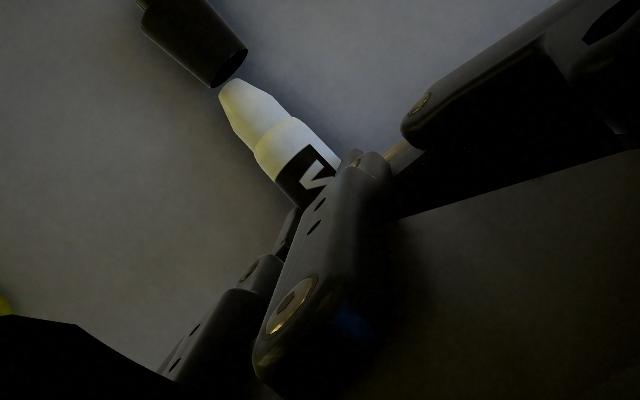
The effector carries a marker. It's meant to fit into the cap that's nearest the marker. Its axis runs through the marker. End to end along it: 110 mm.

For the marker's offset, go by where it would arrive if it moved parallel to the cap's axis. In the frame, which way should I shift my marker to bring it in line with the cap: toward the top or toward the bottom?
top

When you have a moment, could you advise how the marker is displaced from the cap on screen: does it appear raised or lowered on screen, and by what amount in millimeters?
Lowered, 4.0 mm

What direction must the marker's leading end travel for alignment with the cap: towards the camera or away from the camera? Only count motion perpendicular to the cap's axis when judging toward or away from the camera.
Towards

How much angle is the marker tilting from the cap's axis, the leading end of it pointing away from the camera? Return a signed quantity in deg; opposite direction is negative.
10

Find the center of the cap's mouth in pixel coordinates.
(228, 67)

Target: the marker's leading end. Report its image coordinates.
(229, 88)

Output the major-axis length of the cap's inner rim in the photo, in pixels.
53 px

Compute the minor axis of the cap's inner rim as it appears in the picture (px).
14 px

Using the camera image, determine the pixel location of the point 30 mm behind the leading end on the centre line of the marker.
(301, 165)

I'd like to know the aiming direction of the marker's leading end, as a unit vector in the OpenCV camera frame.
[-0.68, -0.73, 0.12]

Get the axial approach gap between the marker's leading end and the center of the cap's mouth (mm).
3.8 mm

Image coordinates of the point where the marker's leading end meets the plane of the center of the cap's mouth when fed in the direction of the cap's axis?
(219, 79)
